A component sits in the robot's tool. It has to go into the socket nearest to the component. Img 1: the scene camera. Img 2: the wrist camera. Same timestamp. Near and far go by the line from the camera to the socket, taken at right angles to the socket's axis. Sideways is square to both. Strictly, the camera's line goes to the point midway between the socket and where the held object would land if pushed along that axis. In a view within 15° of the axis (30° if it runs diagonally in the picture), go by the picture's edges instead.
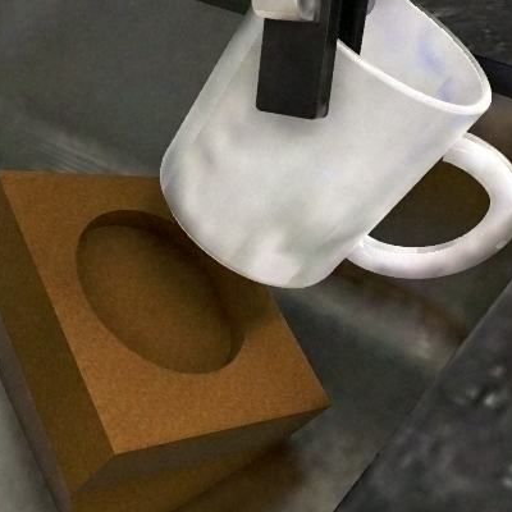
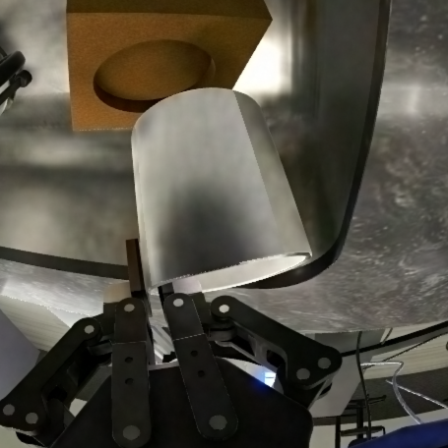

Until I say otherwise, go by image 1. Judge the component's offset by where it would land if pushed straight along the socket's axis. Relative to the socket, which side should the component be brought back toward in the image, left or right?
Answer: Left

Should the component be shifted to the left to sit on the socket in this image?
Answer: Yes

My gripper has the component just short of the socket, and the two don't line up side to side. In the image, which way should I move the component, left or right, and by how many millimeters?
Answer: Left, 4.0 mm

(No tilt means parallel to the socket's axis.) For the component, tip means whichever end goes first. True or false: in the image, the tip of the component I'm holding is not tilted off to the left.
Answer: True

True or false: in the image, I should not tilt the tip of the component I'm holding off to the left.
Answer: False

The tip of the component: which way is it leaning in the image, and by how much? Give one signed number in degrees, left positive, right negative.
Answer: -5°

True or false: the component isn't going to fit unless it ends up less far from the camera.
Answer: True

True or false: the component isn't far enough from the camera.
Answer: False
